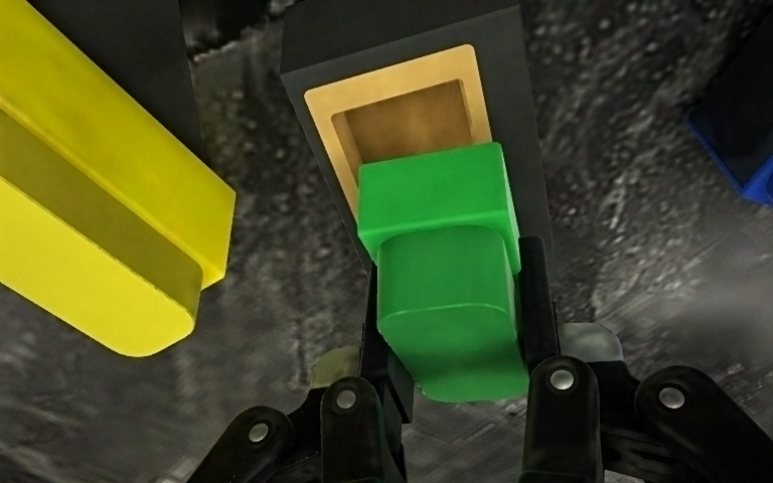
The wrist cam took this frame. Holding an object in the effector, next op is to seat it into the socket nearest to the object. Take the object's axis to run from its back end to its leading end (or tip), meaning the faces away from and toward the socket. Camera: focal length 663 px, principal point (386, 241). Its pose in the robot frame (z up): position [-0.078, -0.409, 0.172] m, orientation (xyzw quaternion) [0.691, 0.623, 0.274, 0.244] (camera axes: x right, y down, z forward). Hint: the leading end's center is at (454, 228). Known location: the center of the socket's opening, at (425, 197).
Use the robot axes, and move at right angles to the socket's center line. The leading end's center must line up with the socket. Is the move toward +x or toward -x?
-x
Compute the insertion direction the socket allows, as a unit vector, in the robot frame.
[0.00, 0.00, -1.00]
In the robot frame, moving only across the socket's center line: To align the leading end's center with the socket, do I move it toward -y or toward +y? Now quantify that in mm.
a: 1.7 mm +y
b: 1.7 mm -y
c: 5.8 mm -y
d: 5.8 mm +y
c
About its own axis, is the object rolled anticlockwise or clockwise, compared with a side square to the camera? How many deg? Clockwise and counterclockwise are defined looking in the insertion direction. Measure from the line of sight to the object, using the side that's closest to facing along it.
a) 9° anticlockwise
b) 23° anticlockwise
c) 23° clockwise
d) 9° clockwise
a
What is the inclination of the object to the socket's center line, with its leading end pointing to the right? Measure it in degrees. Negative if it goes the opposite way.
8
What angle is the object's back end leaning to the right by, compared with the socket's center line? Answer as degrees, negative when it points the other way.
-8
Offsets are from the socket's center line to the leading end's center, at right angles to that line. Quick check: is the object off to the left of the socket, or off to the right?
It's off to the right.
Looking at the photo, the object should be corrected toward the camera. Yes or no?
Yes
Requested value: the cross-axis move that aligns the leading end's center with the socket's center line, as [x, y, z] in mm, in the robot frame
[-1.7, -5.8, 0.0]
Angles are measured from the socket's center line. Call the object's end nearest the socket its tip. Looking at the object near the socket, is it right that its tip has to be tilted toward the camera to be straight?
No
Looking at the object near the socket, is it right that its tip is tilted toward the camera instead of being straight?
Yes
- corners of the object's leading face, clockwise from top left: (357, 164), (500, 140), (528, 276), (422, 289)
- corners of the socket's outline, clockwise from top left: (329, 115), (462, 77), (503, 263), (398, 289)
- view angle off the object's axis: 58°
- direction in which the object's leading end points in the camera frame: [0.00, -0.86, 0.52]
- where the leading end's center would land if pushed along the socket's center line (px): (447, 200)
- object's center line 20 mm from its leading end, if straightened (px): (467, 285)
